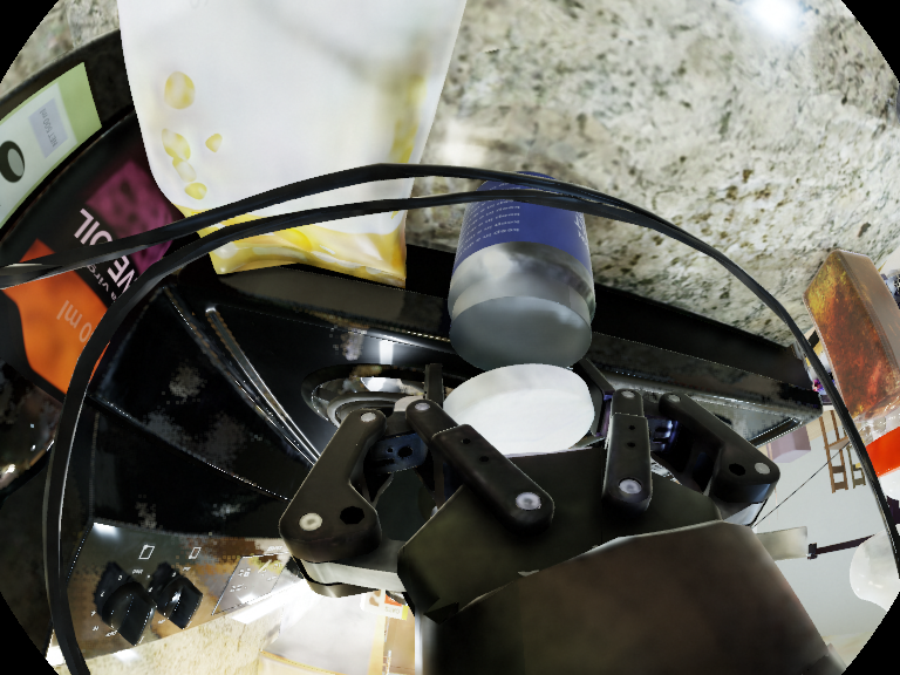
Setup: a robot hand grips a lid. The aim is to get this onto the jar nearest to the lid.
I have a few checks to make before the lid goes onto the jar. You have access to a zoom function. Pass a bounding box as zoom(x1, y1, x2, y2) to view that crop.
zoom(410, 220, 650, 460)
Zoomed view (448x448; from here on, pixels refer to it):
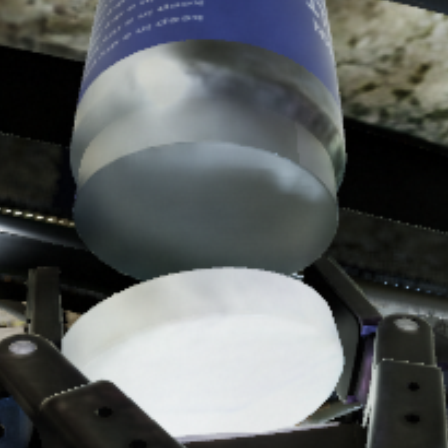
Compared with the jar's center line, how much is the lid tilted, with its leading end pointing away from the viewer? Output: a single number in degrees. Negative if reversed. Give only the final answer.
10
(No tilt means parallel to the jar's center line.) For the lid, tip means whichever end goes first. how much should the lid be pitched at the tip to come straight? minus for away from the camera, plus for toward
+10°
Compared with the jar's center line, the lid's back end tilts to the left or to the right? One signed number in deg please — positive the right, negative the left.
12
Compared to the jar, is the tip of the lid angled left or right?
Left.
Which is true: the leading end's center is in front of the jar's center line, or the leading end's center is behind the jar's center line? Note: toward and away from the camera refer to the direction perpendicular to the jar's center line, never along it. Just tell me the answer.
behind
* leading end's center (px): (197, 358)
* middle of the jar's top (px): (205, 230)
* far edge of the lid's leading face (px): (197, 421)
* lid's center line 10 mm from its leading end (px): (203, 396)
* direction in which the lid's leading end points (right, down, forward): [-0.04, -0.71, 0.70]
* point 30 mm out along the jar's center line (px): (199, 360)
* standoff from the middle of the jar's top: 2.06 cm
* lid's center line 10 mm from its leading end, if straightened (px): (194, 399)
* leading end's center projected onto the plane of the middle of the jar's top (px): (201, 281)
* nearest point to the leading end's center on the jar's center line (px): (201, 316)
